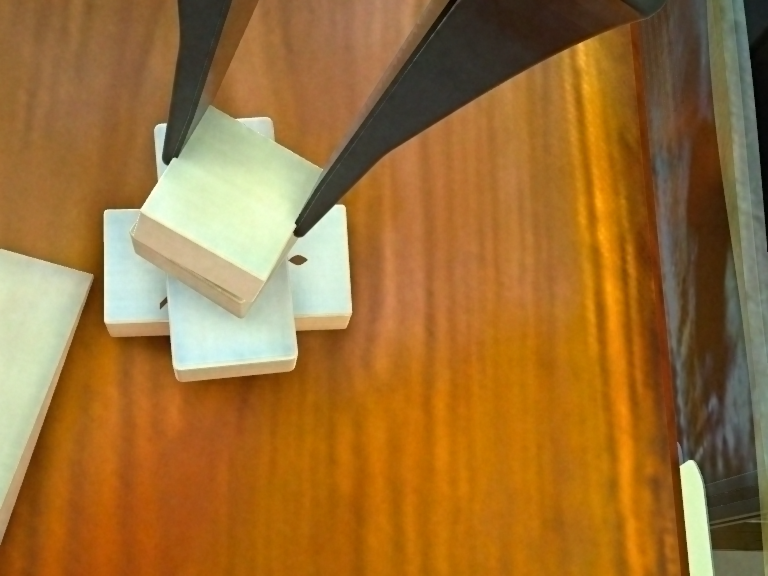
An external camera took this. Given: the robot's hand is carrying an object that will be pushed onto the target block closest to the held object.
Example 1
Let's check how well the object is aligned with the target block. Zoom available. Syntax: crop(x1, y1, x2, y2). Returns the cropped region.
crop(80, 90, 410, 420)
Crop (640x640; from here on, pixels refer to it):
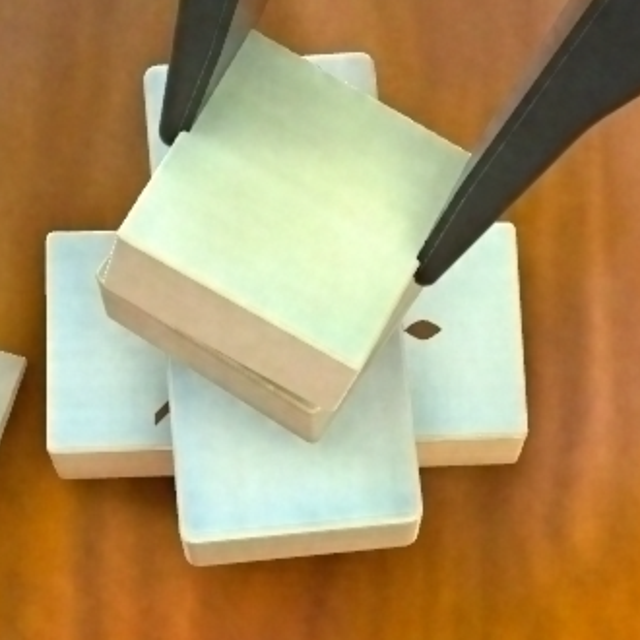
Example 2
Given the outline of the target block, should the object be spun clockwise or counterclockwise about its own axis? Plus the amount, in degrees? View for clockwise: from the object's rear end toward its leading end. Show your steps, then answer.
Across its leading end, its midline runs from (164, 183) to (390, 310)
Matched to the target block, that would run from (170, 174) to (385, 319)
So it's rolled about 5° counterclockwise
Answer: Clockwise, 5°
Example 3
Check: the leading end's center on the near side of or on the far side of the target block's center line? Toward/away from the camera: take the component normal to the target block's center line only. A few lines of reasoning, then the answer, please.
Leading end at (278, 247), target block at (276, 242)
Gap along the axis ≈ 6.9 mm
Pushed straight on, it lands at (279, 266)
Its miss has a component of 24.6 px to the near side
Scale that way ≈ 8.15 px/mm
Offset = 24.6 / 8.15 = 3.0 mm
Answer: Near side
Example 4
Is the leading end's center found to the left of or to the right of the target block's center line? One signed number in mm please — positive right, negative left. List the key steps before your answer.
Leading end at (278, 247), target block at (276, 242)
Gap along the axis ≈ 6.9 mm
Pushed straight on, it lands at (279, 266)
Its miss has a component of 1.4 px right
Scale that way ≈ 8.7 px/mm
Offset = 1.4 / 8.7 = 0.2 mm
Answer: 0.2
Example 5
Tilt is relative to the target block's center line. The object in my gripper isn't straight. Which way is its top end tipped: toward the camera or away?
Away from the camera.
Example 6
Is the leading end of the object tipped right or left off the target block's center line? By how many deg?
Left, 11°
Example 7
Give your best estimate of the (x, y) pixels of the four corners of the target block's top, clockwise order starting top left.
(237, 73), (458, 208), (318, 417), (90, 277)
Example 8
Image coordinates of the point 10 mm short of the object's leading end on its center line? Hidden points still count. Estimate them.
(295, 211)
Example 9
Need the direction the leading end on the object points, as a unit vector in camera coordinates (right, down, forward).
[-0.31, 0.34, 0.89]
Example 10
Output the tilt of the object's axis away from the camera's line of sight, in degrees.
25°
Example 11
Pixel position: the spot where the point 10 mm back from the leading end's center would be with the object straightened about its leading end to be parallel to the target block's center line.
(277, 216)
